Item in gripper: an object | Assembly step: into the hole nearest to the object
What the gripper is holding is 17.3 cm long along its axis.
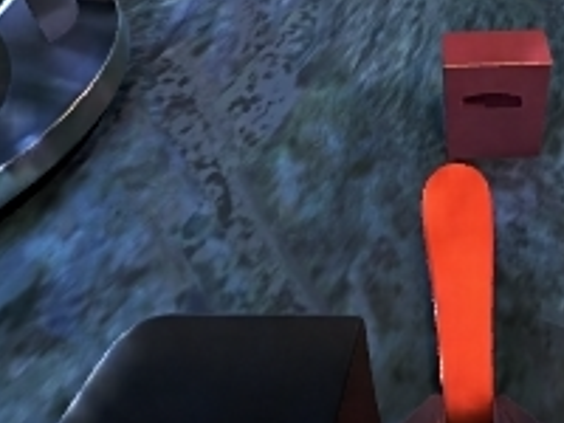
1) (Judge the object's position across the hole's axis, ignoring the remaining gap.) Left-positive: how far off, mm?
14.9 mm
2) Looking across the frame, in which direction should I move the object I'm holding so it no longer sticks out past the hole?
To the right.
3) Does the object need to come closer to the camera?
Yes.
